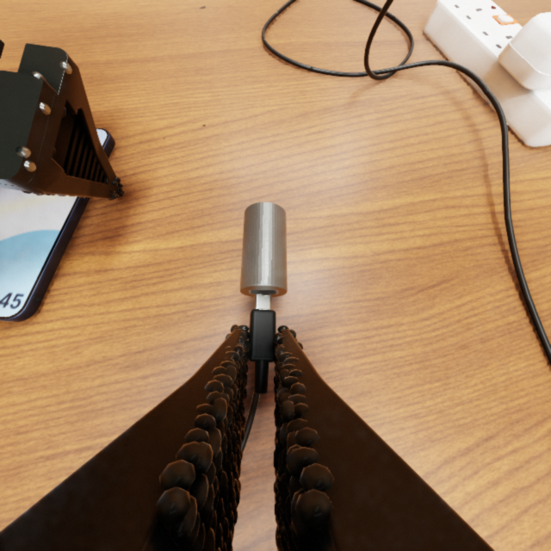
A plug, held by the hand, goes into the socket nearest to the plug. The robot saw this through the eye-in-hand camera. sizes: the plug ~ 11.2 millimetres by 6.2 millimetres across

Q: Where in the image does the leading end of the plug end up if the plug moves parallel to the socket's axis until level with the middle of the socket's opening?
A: [263, 293]
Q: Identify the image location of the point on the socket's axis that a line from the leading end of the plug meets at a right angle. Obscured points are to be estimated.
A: [263, 293]
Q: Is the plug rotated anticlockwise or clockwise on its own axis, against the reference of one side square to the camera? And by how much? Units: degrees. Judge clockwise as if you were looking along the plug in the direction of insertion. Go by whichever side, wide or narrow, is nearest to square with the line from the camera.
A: Clockwise, 10°
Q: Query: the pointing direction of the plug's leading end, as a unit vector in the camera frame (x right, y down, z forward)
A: [0.00, -0.91, 0.41]
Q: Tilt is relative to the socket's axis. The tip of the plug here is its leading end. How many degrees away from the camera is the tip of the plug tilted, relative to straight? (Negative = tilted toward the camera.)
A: 5°
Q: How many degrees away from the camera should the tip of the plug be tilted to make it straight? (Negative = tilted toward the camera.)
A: -5°
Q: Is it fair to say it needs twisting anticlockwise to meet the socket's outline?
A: Yes
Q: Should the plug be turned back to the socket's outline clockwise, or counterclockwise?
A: counterclockwise
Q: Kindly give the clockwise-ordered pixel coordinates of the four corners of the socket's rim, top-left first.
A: [249, 289], [277, 290], [276, 294], [250, 294]
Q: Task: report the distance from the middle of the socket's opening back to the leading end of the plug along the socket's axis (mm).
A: 0.6 mm
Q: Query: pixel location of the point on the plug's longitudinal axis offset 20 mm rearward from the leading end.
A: [262, 339]
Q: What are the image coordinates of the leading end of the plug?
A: [263, 294]
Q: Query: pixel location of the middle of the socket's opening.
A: [263, 292]
